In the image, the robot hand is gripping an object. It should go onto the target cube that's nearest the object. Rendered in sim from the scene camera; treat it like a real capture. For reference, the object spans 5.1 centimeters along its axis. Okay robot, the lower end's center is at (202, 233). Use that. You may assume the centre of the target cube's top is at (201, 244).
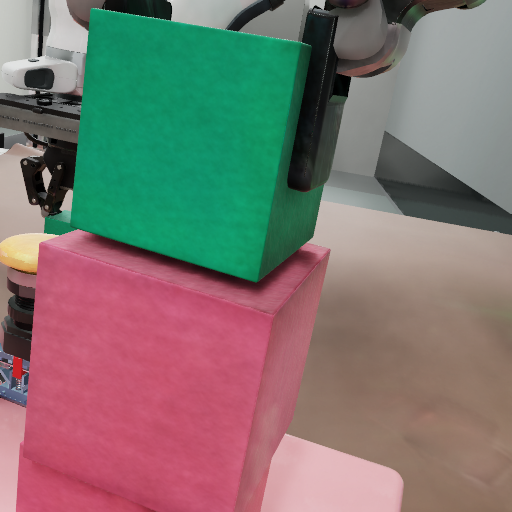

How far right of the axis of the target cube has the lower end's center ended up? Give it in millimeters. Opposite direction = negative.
0
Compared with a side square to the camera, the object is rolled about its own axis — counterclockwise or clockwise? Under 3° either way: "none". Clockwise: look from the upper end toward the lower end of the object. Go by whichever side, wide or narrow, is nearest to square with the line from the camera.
Clockwise
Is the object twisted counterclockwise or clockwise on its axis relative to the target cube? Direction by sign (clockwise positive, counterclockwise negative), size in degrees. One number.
2
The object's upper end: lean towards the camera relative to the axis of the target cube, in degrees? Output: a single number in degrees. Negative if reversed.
0
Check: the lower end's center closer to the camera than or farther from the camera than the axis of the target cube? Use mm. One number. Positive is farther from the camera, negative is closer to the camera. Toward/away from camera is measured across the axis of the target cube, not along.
0
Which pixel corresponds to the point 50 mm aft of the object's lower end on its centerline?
(233, 37)
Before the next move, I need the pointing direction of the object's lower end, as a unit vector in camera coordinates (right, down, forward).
[-0.17, 0.93, 0.31]
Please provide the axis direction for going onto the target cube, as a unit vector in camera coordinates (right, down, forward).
[-0.17, 0.94, 0.30]
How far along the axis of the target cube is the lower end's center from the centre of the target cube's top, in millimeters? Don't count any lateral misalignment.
3 mm
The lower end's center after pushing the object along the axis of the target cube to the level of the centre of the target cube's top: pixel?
(201, 244)
